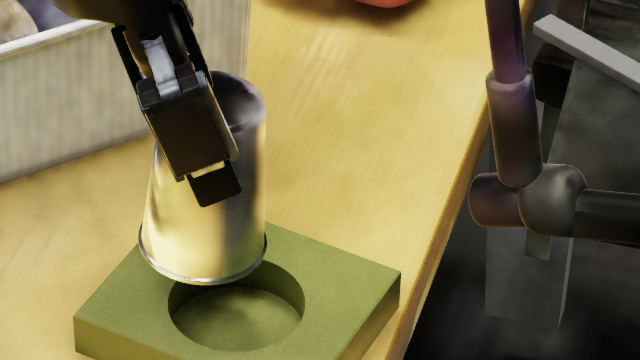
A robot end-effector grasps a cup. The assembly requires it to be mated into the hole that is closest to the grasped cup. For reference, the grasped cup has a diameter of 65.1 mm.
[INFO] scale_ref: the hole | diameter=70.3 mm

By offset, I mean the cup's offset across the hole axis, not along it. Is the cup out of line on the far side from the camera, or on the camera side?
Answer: On the far side from the camera, 12.4 mm.
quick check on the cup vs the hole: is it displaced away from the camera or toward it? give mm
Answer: away from the camera, 12.4 mm
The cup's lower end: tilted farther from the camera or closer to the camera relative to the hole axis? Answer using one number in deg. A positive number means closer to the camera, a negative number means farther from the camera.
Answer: 1
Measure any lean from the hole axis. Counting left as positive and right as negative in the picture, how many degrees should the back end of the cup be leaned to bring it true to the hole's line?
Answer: 4°
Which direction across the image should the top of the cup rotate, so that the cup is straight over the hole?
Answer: Left
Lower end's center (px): (202, 241)
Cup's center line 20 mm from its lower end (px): (205, 211)
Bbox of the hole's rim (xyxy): [167, 256, 305, 351]
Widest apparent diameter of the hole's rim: 138 px
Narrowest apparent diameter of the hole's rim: 95 px
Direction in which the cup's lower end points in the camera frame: [-0.10, 0.76, 0.64]
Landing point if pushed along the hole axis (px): (203, 286)
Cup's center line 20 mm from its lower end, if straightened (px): (202, 211)
